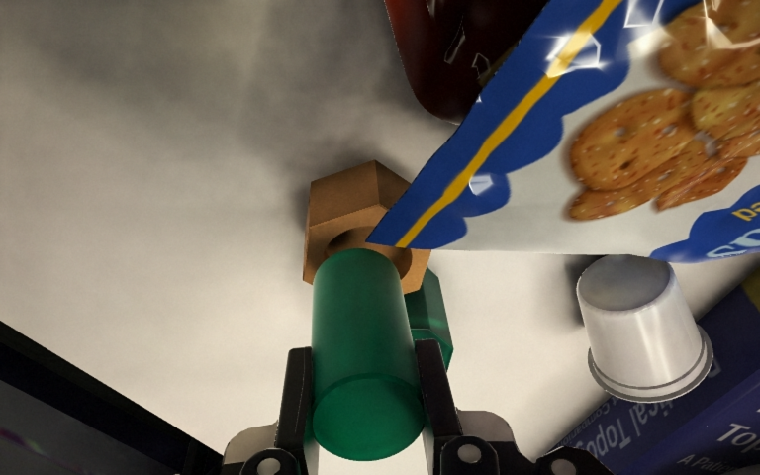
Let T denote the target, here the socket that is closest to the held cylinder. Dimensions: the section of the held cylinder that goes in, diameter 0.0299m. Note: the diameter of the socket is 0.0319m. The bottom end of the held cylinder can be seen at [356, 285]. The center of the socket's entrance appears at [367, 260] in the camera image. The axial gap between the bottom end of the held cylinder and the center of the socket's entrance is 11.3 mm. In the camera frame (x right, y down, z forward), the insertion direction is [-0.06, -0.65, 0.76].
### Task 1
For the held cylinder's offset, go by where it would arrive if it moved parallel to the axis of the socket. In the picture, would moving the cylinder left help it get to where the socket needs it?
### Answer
No

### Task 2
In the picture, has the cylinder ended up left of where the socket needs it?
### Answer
Yes

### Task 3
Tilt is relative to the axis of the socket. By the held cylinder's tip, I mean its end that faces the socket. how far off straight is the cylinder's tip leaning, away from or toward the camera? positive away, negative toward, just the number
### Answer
+13°

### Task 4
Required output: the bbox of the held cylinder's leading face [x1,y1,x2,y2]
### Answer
[312, 246, 400, 321]

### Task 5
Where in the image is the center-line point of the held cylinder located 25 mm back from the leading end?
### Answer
[359, 329]

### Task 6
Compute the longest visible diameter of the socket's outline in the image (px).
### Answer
90

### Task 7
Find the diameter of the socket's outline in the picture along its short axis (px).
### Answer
66

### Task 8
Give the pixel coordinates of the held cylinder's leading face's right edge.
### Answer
[400, 282]

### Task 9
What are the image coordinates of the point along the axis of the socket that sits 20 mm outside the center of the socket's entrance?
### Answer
[370, 302]

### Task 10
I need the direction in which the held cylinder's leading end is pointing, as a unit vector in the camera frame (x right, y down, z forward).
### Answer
[-0.07, -0.46, 0.88]

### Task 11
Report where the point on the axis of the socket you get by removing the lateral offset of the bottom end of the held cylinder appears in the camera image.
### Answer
[369, 283]

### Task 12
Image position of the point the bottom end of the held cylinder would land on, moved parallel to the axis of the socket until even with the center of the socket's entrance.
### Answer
[355, 262]

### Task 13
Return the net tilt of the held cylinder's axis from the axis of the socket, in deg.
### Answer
13
